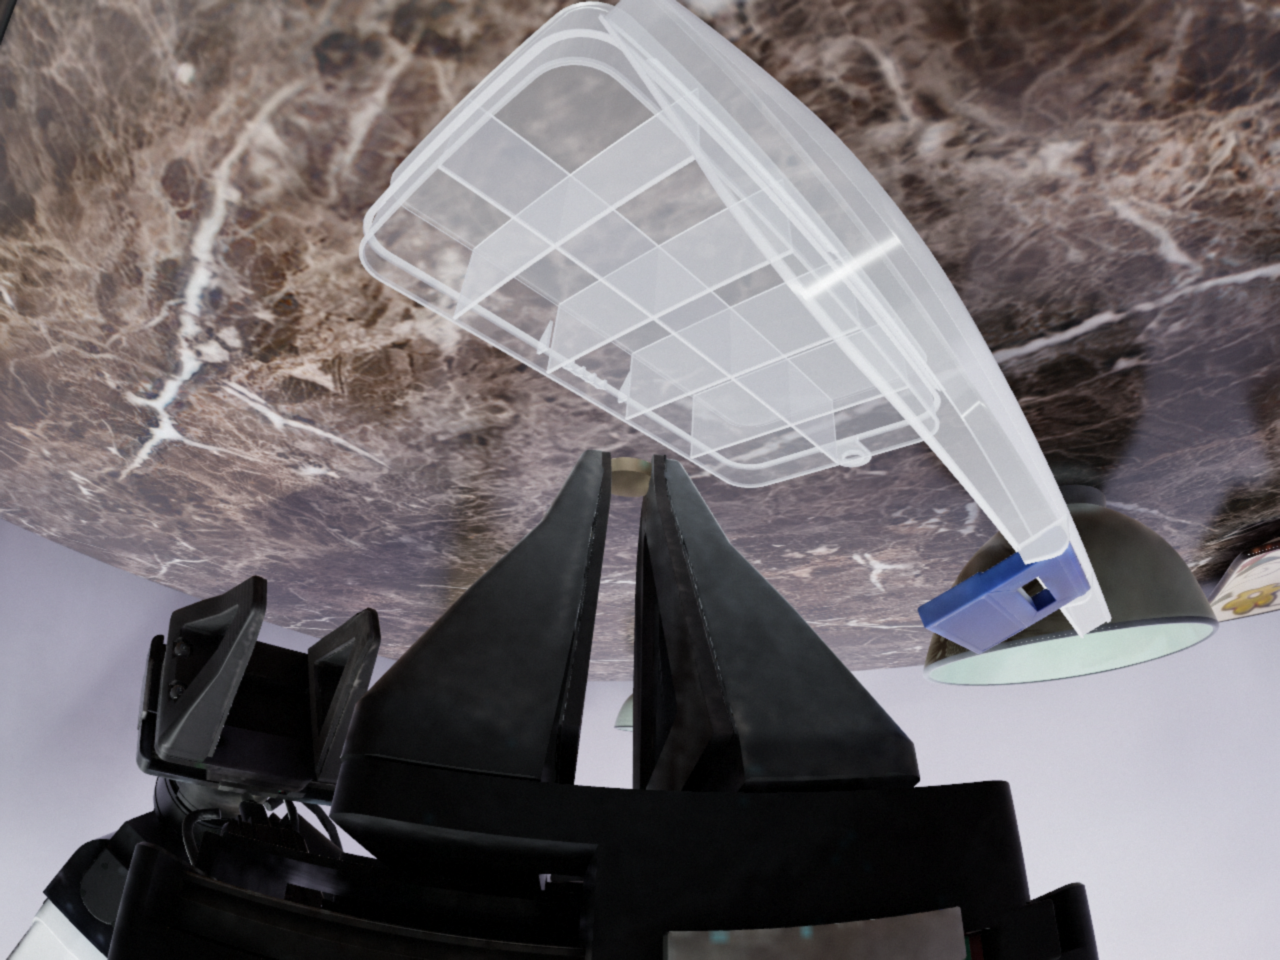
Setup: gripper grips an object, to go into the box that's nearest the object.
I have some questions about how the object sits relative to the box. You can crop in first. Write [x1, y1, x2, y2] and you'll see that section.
[430, 230, 760, 560]
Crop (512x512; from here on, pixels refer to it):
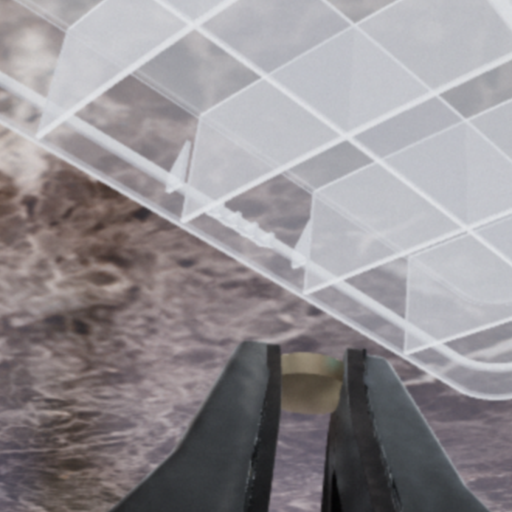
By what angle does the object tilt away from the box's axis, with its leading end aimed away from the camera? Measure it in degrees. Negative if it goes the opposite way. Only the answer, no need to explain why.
1
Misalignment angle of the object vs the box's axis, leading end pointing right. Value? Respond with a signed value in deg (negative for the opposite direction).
0
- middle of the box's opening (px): (322, 225)
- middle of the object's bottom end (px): (309, 364)
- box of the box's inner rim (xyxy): [184, 140, 463, 293]
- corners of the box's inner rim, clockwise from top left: (184, 223), (346, 140), (463, 228), (303, 293)
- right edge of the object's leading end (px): (355, 367)
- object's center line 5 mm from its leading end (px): (306, 399)
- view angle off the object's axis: 63°
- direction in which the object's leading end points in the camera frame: [0.06, -0.90, 0.43]
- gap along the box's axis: 21 mm
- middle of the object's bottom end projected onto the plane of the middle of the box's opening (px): (320, 225)
